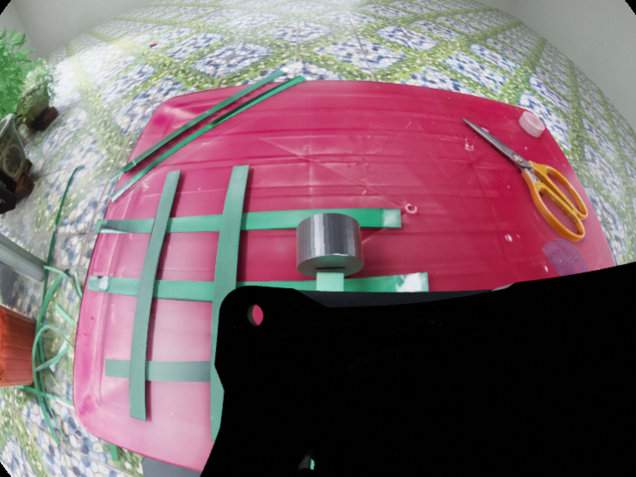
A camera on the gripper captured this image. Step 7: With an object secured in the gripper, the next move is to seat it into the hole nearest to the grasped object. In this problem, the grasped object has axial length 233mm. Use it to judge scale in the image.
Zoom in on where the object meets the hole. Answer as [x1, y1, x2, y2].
[280, 220, 380, 320]
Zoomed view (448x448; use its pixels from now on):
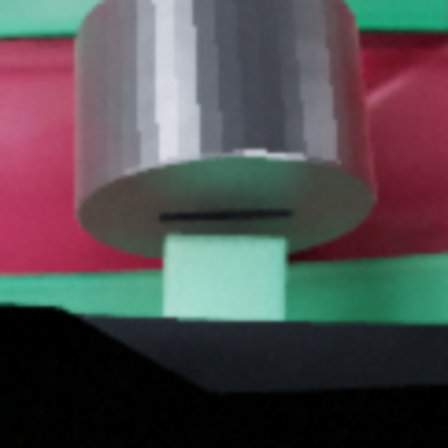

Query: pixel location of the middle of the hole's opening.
[226, 215]

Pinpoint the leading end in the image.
[225, 236]

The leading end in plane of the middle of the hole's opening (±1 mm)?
No

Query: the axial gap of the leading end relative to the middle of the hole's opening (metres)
0.0045

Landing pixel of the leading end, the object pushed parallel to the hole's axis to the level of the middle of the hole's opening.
[224, 204]

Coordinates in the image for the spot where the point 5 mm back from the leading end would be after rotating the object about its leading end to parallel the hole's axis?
[227, 273]

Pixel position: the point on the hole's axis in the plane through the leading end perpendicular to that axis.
[228, 246]

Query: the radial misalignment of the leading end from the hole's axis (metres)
0.0041
